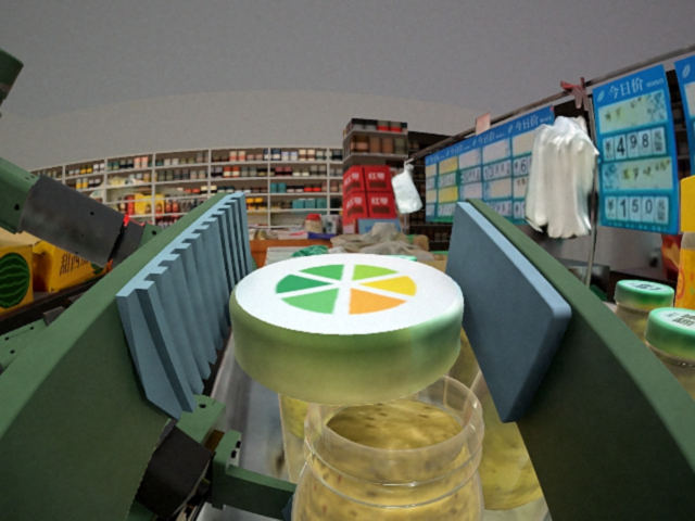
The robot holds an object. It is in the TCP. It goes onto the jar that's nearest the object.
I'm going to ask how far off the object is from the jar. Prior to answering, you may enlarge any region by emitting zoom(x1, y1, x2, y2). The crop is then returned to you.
zoom(150, 111, 560, 521)
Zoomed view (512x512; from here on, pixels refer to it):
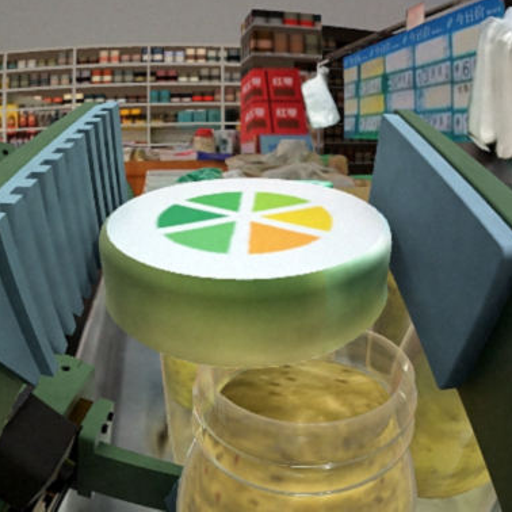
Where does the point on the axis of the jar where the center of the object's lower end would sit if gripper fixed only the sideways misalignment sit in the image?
(311, 277)
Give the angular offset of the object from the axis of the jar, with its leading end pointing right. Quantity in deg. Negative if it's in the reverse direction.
-1
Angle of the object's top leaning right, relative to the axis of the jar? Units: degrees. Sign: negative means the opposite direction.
1
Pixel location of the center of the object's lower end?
(245, 278)
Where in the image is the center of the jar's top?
(307, 362)
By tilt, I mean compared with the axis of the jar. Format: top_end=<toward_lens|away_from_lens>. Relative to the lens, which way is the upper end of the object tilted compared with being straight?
top_end=toward_lens
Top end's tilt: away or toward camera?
toward
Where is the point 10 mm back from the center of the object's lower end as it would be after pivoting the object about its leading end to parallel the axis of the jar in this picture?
(245, 226)
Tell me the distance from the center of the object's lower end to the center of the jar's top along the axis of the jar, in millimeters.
18.7
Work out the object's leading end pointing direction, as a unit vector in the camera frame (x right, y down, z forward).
[0.01, 0.96, 0.28]
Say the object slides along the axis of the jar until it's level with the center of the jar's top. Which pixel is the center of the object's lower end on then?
(246, 364)
